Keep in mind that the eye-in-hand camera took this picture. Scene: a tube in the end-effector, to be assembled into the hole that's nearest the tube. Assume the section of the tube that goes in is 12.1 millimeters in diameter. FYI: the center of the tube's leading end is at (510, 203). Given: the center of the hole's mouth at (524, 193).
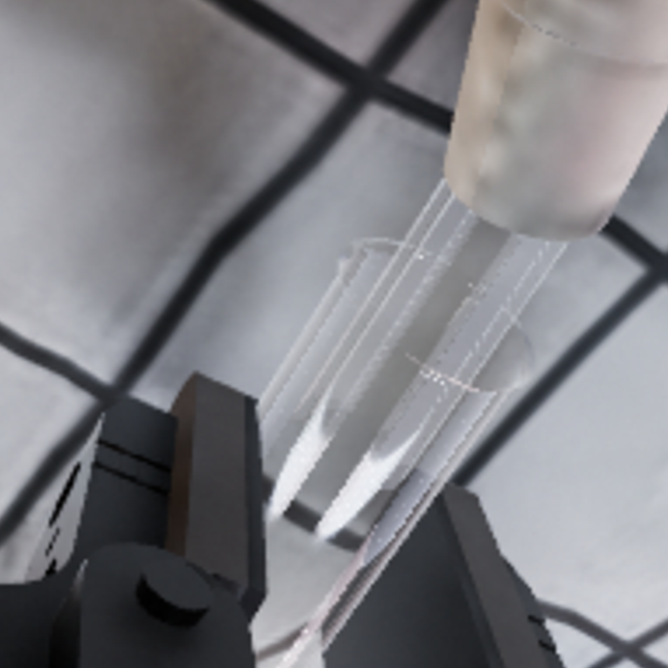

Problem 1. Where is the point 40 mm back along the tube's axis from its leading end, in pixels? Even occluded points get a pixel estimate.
(300, 518)
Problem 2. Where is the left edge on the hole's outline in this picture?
(451, 166)
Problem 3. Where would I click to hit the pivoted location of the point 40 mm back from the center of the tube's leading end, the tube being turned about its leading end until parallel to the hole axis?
(396, 519)
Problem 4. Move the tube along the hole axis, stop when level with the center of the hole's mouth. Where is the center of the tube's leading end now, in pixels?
(518, 181)
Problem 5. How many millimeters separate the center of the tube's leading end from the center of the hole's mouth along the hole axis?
2.3 mm
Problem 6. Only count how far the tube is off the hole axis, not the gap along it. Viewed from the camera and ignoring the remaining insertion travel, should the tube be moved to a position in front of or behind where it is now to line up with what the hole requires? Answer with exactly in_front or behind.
in_front
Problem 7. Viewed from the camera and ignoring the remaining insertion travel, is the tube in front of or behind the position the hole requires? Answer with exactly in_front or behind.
behind
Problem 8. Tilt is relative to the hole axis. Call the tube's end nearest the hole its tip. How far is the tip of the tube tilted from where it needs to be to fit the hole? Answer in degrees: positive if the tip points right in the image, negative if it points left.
+13°
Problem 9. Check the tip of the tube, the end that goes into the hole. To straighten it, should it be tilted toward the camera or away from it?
Toward the camera
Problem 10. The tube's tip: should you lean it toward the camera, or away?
toward
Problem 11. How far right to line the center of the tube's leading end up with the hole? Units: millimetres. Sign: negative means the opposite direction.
0.8
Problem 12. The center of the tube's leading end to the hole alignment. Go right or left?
Right
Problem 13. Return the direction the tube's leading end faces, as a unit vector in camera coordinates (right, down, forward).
[0.50, -0.79, -0.36]
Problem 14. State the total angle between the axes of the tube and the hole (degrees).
16°
